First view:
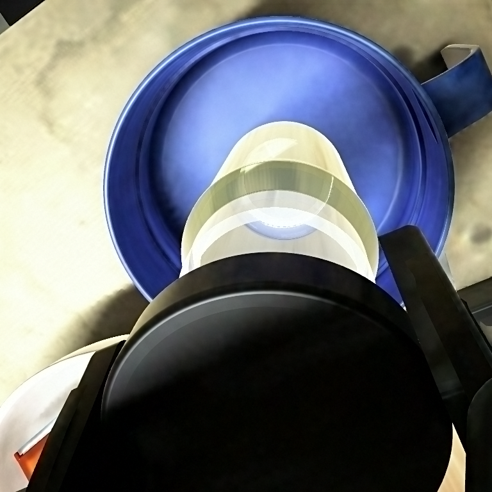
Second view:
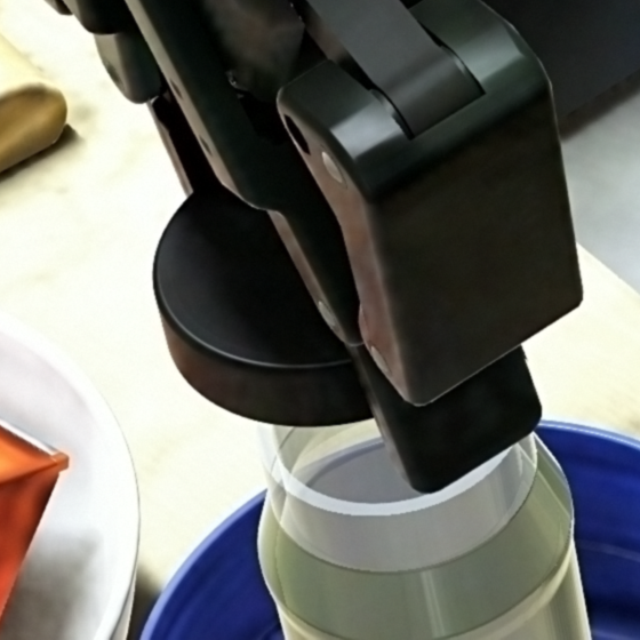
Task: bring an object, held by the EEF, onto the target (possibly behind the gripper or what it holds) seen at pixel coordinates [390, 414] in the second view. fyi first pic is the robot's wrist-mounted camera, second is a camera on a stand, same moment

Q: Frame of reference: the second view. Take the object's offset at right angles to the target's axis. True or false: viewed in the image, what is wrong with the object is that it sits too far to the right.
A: False

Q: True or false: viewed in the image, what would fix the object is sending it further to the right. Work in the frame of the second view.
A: True

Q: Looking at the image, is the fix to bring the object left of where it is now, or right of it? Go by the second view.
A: The fix is to bring it right.
